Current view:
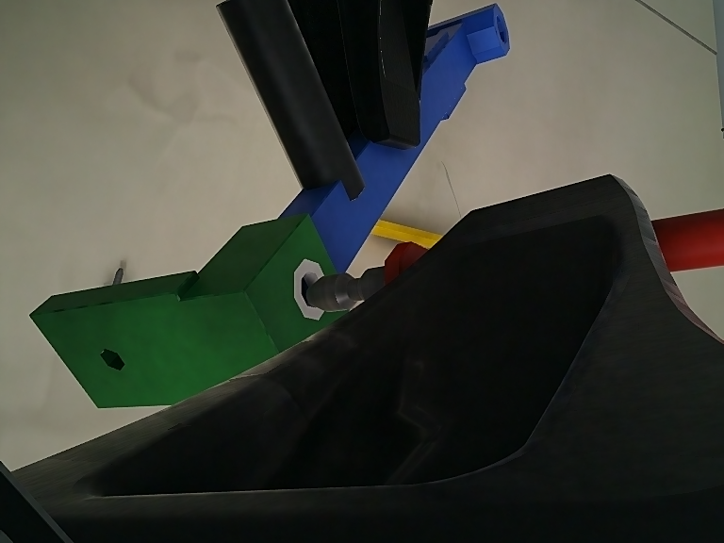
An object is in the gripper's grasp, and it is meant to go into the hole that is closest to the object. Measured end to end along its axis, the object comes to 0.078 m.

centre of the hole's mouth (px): (311, 289)
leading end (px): (311, 296)
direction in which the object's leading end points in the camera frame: [-0.80, 0.13, 0.59]
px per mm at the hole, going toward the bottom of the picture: 5.3
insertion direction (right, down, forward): [-0.86, 0.12, 0.50]
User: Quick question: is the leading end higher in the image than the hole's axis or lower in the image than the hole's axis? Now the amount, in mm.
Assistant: 1.1 mm lower
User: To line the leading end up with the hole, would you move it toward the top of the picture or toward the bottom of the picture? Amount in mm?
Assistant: 1.1 mm up
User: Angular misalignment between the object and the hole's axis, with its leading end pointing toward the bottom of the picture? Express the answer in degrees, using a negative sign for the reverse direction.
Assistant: +1
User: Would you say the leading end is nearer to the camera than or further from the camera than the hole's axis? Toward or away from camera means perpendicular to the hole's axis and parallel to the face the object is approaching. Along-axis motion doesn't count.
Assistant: nearer
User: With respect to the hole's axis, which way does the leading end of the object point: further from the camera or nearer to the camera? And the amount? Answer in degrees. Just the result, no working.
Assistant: 6 degrees further
